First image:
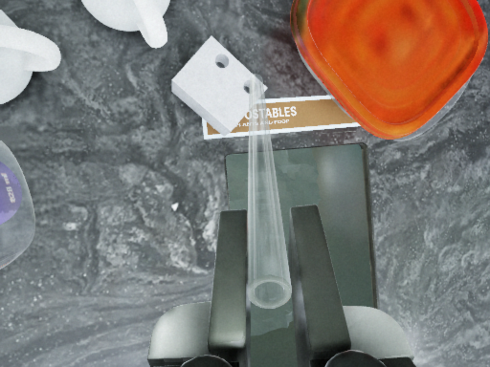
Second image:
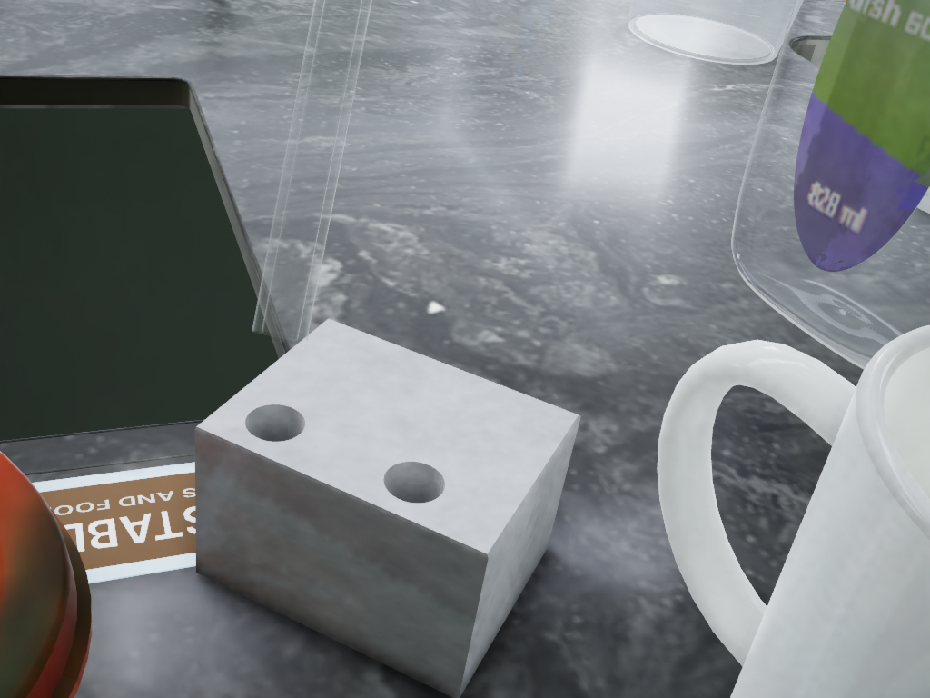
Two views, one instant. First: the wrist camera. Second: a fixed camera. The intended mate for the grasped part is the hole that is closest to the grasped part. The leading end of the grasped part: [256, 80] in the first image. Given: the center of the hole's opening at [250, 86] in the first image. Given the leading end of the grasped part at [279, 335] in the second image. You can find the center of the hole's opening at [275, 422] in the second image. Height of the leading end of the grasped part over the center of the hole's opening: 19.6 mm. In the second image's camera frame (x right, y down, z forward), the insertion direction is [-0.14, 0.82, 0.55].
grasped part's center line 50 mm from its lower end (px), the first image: [257, 98]
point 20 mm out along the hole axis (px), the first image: [256, 80]
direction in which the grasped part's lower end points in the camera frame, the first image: [0.01, -0.49, 0.87]
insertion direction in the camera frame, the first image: [-0.21, -0.03, 0.98]
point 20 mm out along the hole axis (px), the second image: [279, 334]
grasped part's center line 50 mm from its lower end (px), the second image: [332, 58]
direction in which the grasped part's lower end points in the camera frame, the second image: [-0.20, 0.98, 0.05]
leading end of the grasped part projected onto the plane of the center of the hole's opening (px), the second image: [275, 421]
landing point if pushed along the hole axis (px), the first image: [250, 87]

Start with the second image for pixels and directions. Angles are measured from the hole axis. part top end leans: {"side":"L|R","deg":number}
{"side":"R","deg":8}

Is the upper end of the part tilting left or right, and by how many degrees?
Right, 8 degrees

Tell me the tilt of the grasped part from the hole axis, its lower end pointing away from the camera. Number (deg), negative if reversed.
-29

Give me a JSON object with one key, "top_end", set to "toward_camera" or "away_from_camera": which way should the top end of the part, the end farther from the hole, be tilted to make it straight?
{"top_end": "toward_camera"}
